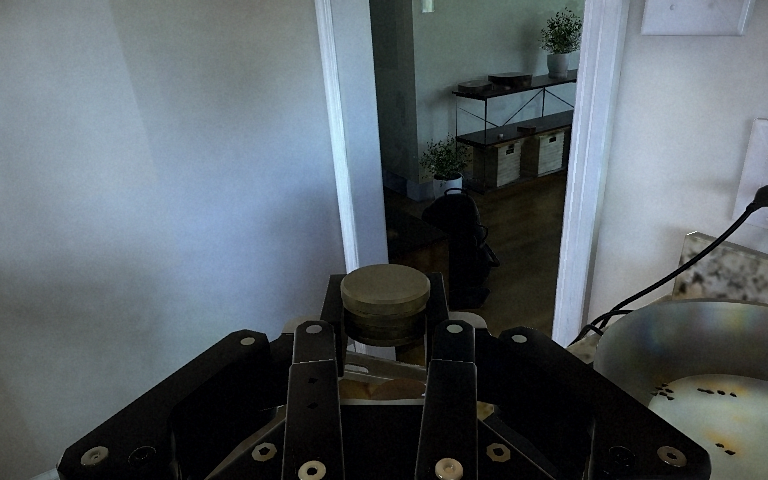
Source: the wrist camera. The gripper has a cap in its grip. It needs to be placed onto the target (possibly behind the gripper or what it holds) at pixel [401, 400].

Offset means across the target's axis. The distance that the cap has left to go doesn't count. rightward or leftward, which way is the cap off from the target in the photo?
leftward
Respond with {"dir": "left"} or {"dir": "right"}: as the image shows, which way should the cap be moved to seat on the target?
{"dir": "right"}
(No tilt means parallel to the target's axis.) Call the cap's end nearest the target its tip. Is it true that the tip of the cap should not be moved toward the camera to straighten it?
Yes
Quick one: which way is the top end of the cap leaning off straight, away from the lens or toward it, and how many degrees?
Away from the lens, 4.9°
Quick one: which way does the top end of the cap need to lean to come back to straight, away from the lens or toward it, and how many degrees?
Toward the lens, 4.9°
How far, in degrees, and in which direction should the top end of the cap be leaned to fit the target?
3.4° to the left
